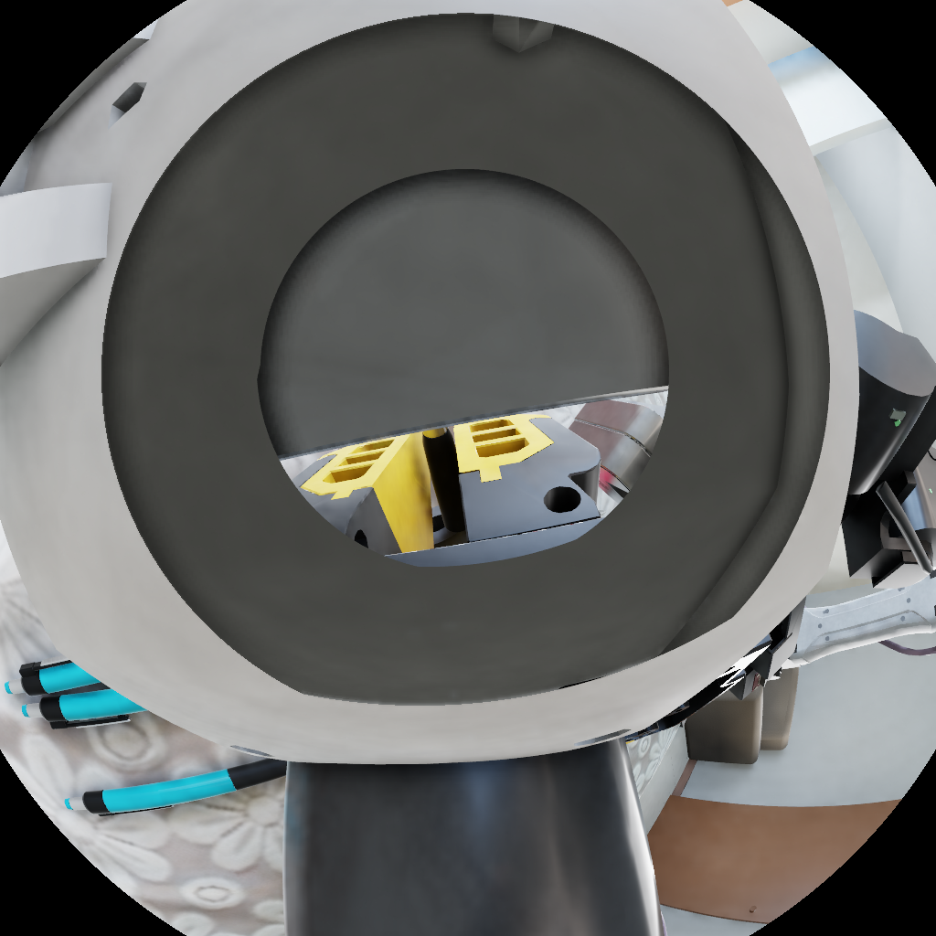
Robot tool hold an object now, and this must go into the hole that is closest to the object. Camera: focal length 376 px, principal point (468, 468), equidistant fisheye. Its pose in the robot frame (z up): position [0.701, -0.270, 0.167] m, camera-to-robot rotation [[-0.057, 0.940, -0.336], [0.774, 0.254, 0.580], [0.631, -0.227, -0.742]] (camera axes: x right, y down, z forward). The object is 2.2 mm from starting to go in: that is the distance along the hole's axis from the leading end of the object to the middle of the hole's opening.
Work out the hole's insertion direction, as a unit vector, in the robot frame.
[0.66, 0.70, -0.27]
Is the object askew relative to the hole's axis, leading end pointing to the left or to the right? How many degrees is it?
Left, 6°
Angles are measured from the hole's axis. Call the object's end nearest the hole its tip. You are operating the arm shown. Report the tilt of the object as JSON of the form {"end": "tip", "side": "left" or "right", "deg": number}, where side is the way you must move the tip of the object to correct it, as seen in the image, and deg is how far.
{"end": "tip", "side": "right", "deg": 6}
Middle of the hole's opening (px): (435, 523)
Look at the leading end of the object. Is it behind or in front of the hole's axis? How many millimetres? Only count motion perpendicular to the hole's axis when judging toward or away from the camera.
In front, 9.3 mm
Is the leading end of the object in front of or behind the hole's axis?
In front
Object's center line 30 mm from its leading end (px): (441, 455)
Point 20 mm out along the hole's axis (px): (415, 479)
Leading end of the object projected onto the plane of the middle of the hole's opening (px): (460, 526)
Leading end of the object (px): (457, 521)
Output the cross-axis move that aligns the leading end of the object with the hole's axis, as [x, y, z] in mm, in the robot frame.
[-1.8, -2.8, -11.7]
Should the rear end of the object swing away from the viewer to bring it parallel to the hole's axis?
Yes
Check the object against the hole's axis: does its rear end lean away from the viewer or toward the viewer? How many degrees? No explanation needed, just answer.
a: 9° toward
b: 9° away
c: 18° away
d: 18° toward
d
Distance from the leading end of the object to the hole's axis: 12.2 mm
